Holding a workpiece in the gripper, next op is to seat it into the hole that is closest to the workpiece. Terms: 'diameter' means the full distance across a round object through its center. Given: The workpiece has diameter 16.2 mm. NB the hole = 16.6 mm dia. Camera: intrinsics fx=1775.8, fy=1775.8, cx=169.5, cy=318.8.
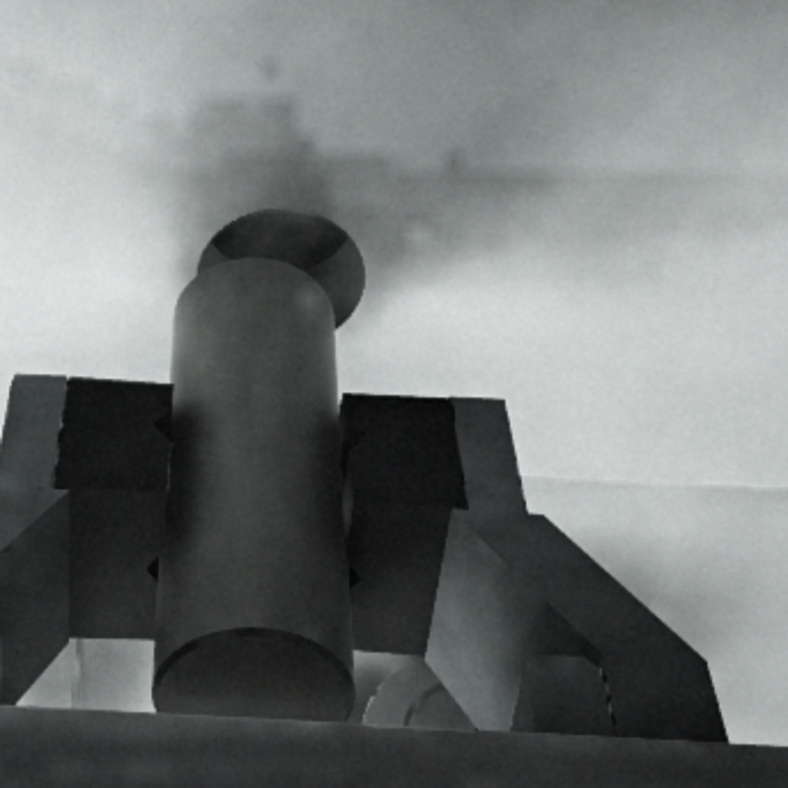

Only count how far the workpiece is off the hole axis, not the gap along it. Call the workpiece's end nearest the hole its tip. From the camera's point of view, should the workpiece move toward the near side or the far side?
Toward the near side.
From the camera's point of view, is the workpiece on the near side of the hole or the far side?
The far side.
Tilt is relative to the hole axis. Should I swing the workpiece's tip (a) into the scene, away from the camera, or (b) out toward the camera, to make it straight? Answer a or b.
a
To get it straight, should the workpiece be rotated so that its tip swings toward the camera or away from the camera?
Away from the camera
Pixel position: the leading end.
x=253, y=319
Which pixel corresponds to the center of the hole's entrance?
x=280, y=279
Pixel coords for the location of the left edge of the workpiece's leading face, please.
x=173, y=320
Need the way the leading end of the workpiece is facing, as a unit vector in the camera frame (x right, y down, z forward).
[0.04, -0.62, 0.78]
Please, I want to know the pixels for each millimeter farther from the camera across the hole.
8.2
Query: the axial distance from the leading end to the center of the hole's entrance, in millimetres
2.3 mm
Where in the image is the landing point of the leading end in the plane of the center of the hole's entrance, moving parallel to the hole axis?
x=253, y=306
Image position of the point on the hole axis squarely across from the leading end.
x=281, y=292
